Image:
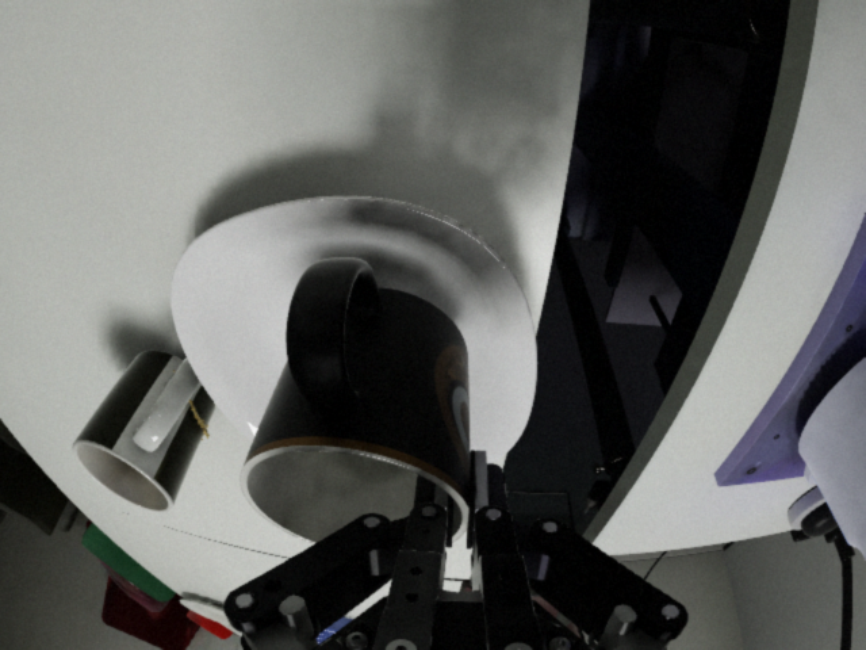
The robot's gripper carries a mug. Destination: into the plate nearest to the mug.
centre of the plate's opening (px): (342, 381)
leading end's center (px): (383, 356)
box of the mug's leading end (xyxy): [301, 285, 467, 411]
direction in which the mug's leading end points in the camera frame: [0.06, -0.62, 0.78]
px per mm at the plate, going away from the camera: 1.2
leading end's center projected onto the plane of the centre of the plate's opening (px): (384, 351)

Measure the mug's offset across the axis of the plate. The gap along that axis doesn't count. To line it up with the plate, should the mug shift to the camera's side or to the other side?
the other side

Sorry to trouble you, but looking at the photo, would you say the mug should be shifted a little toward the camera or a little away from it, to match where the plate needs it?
away
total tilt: 1°
